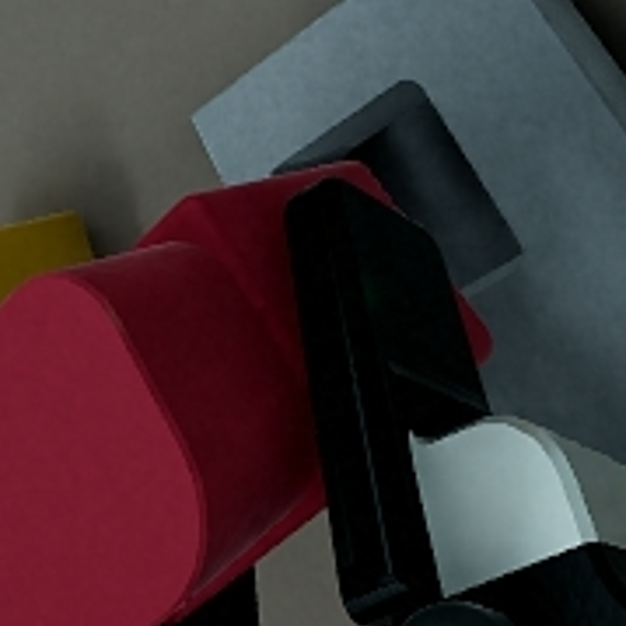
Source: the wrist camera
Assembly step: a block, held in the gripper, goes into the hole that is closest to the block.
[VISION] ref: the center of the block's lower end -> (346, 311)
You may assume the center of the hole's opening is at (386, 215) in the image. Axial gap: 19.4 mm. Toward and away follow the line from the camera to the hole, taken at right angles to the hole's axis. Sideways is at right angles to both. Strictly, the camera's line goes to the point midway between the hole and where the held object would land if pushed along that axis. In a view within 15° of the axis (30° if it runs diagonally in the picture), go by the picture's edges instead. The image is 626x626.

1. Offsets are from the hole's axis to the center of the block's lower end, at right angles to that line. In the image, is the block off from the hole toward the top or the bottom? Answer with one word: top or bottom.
bottom

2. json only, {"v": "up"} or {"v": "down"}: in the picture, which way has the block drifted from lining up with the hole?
{"v": "down"}

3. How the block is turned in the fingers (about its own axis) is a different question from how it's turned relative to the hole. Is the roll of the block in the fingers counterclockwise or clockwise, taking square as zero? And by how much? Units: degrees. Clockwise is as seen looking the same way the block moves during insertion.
counterclockwise, 9.3°

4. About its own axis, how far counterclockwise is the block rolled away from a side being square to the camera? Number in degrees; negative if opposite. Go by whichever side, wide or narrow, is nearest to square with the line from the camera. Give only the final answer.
9.9

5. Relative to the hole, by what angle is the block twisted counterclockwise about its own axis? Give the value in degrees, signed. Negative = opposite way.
8.2

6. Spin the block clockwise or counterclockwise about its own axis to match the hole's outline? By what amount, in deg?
clockwise, 8.2°

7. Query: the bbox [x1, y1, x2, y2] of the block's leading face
[215, 151, 504, 478]

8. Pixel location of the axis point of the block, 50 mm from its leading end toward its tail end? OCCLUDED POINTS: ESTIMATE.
(91, 452)

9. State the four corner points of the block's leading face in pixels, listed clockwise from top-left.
(215, 282), (356, 151), (504, 347), (336, 478)

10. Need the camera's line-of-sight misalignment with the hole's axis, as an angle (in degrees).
24.0°

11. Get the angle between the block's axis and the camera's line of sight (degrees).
29.1°

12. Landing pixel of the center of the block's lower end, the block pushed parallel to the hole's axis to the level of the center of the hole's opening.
(398, 280)

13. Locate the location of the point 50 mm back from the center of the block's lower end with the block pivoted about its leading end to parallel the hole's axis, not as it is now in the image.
(97, 465)
